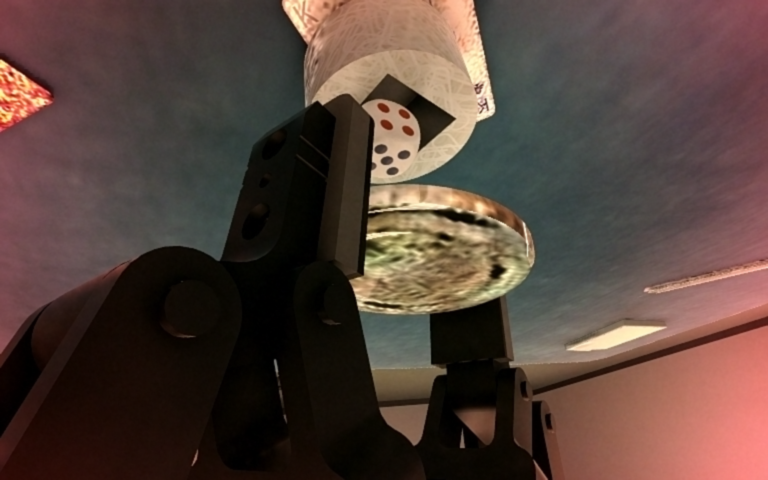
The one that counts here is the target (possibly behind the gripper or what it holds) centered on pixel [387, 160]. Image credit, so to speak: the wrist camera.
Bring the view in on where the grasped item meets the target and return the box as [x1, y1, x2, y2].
[270, 20, 660, 410]
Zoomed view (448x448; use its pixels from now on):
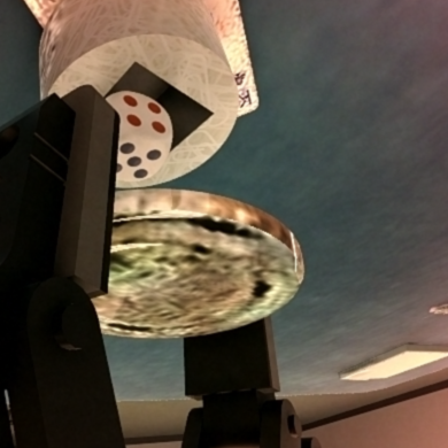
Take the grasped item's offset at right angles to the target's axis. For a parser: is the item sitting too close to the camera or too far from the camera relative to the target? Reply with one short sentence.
It is too close to the camera.
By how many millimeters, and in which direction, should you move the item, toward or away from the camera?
3.8 mm away from the camera
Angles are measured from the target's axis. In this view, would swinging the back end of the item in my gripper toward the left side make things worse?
Yes
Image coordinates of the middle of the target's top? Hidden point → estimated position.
(134,161)
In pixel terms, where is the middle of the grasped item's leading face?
(154,275)
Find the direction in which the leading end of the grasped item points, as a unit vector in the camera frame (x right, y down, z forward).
[0.03, -0.87, 0.50]
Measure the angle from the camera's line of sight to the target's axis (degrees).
48
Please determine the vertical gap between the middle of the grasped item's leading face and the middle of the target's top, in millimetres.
36.0
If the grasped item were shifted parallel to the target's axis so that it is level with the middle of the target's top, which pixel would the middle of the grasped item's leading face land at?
(132,151)
